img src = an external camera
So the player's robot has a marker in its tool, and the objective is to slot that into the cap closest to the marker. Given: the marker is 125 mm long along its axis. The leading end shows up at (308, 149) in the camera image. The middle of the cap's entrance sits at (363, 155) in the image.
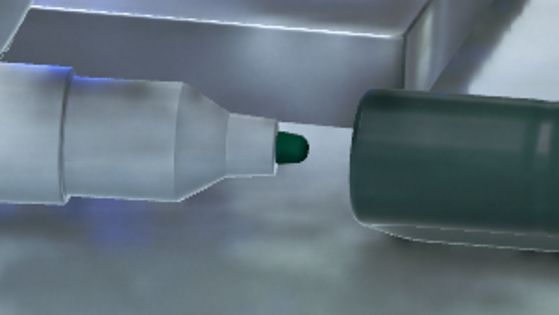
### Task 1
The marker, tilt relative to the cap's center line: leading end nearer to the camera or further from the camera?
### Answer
Further
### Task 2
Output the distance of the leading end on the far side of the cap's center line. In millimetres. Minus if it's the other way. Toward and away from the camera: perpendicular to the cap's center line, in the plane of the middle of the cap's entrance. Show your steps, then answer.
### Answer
Leading end at (308, 149), cap at (363, 155)
Gap along the axis ≈ 7.0 mm
Pushed straight in, it lands at (364, 153)
Its miss has a component of 0.7 px further from the camera
Scale that way ≈ 1.59 px/mm
Offset = 0.7 / 1.59 = 0.4 mm
=> 0.4
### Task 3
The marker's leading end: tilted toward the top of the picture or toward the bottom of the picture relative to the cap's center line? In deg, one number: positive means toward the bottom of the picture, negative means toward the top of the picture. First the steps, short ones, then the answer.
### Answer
Leading end at (308, 149)
30 mm back along its center line: (70, 136)
If it were straight, that would be at (77, 131)
The difference has a component of 4.6 px toward the bottom of the picture
At about 7.94 px/mm, that's 4.6 / 7.94 = 0.6 mm
Its tail end leans asin(0.6 / 30) = 1° that way, so its leading end points toward the top of the picture
=> -1
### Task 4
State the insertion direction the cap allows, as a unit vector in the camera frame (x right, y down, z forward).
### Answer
[0.96, 0.08, -0.26]
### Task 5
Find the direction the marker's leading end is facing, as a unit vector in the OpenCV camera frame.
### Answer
[0.99, 0.06, -0.13]
